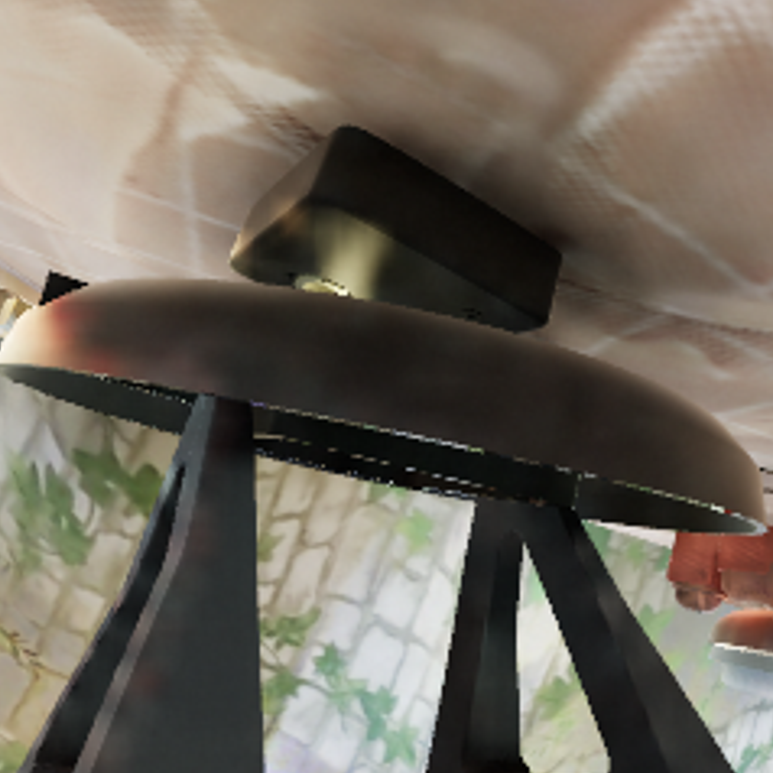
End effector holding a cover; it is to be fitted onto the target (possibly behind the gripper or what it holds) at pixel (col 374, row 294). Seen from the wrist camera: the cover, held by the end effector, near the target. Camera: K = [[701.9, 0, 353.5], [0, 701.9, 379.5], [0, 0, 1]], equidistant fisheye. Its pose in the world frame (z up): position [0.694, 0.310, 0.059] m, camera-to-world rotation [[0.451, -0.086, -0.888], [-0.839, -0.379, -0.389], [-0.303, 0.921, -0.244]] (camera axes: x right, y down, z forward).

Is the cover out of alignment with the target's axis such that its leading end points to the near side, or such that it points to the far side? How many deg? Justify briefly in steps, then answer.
If it were straight, the cover would be seen about 76° from end-on
It's seen about 81° from end-on
Its rear end leans 81 - 76 = 5° to the far side, so its leading end points to the near side
Final answer: 5° to the near side
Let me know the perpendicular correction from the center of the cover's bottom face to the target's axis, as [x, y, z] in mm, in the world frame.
[-0.6, 5.9, 0.0]
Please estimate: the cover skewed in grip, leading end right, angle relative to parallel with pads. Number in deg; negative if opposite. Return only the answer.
+1
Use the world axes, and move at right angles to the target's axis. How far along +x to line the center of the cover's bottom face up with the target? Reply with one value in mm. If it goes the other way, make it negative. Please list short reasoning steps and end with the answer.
Move right ≈ -5.6 mm, along [0.41, -0.91, 0.00]
Move to the far side ≈ -1.9 mm, along [-0.91, -0.41, 0.00]
x: -5.6 × 0.41 + -1.9 × -0.91 = -0.6 mm
Final answer: -0.6
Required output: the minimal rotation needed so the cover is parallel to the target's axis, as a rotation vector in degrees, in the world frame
[-7, 2, 0]
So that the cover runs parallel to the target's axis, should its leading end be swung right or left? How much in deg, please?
6° right
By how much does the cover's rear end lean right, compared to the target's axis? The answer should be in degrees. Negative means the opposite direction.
+6
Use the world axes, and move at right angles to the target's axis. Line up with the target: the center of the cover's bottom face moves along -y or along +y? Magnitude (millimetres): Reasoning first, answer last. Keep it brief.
Move right ≈ -5.6 mm, along [0.41, -0.91, 0.00]
Move to the far side ≈ -1.9 mm, along [-0.91, -0.41, 0.00]
y: -5.6 × -0.91 + -1.9 × -0.41 = 5.9 mm
Final answer: 5.9 mm +y
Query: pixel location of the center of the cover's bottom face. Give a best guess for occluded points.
[377, 389]
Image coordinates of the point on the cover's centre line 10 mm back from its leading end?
[365, 446]
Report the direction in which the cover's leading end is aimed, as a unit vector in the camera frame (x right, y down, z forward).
[0.21, -0.96, 0.17]
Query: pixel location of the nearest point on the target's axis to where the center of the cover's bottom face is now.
[347, 377]
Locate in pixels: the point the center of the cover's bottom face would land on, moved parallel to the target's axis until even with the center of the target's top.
[403, 308]
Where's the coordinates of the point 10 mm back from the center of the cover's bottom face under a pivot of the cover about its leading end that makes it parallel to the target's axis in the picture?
[360, 444]
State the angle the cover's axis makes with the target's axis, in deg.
7
